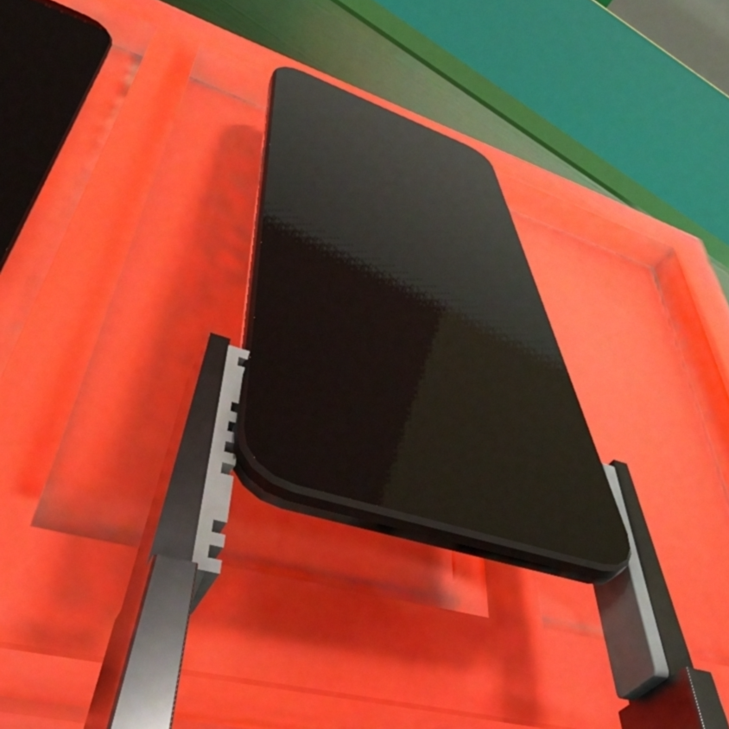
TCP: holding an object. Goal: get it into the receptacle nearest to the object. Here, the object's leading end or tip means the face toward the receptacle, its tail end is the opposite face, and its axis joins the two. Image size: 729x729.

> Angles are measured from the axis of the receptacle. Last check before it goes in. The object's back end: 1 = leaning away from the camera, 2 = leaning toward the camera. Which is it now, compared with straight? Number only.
1

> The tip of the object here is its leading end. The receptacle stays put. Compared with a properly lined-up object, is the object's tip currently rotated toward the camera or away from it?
The tip is rotated 8° toward the camera.

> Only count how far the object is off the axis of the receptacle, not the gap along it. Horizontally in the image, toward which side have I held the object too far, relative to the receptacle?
The right.

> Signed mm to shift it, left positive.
17.9 mm

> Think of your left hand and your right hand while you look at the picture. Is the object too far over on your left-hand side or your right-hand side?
It's too far over on the right-hand side.

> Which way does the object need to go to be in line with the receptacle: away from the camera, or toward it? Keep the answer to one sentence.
It needs to go away from the camera.
